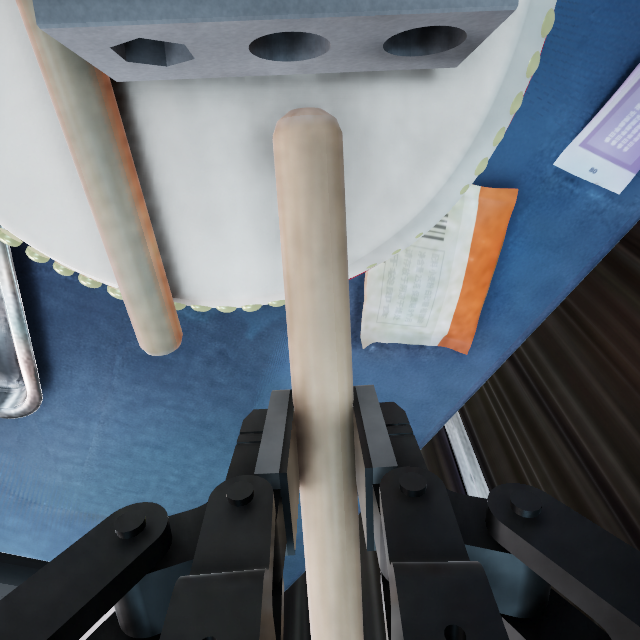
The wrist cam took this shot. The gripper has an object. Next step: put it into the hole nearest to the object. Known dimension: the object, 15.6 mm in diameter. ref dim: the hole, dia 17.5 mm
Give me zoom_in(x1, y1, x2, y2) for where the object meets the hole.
zoom_in(120, 0, 480, 360)
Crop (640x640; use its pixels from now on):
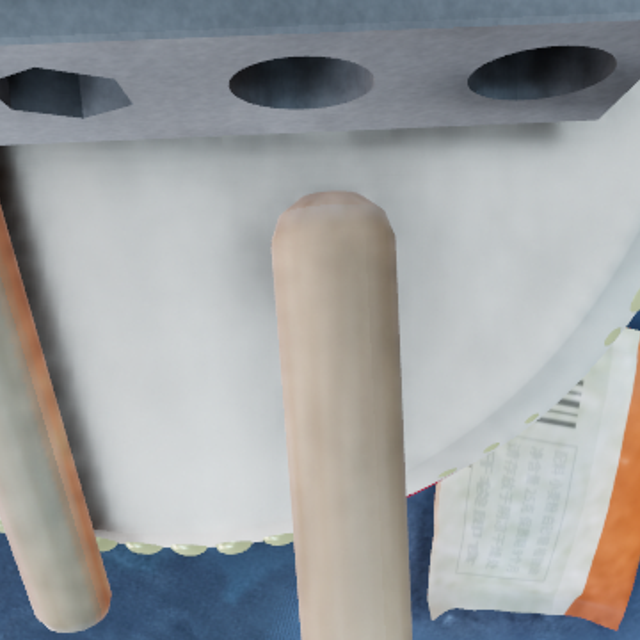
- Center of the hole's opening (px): (302, 85)
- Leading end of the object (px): (330, 198)
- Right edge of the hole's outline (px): (375, 82)
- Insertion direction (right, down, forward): [-0.05, -0.97, -0.24]
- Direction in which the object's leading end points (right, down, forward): [-0.06, -0.97, -0.24]

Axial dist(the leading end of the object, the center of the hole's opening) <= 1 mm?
No
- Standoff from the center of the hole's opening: 1.28 cm
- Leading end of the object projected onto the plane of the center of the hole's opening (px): (325, 83)
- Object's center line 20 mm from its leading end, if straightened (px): (339, 364)

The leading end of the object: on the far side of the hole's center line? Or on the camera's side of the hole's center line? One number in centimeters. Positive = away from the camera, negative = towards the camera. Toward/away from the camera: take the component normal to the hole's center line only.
-0.02

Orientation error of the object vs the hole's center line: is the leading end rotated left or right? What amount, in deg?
1° left
